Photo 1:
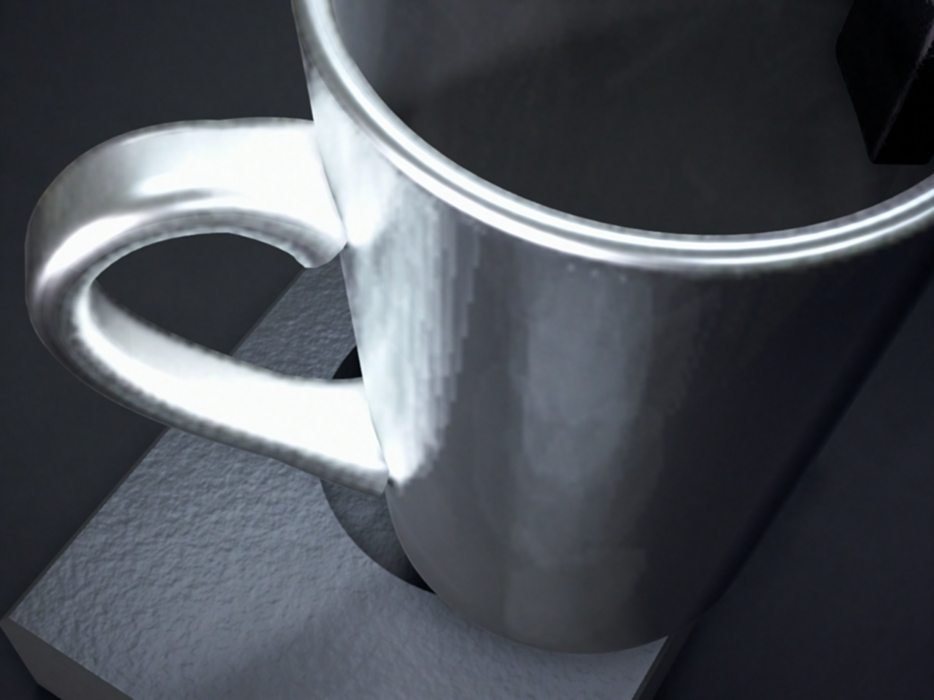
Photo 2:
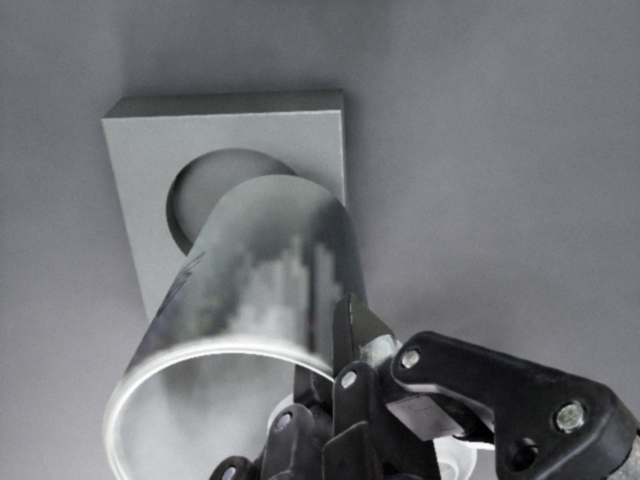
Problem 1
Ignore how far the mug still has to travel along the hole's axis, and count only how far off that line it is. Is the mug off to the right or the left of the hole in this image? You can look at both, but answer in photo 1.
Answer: The right

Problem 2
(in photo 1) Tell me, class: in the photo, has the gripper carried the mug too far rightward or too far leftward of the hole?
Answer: It has carried it too far rightward.

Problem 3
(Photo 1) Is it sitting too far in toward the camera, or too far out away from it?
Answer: Too far in toward the camera

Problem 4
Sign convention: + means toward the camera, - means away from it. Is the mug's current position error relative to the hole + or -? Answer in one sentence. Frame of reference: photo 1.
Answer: The error is +.

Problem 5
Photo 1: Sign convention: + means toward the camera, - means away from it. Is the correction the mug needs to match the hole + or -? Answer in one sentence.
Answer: The correction is -.
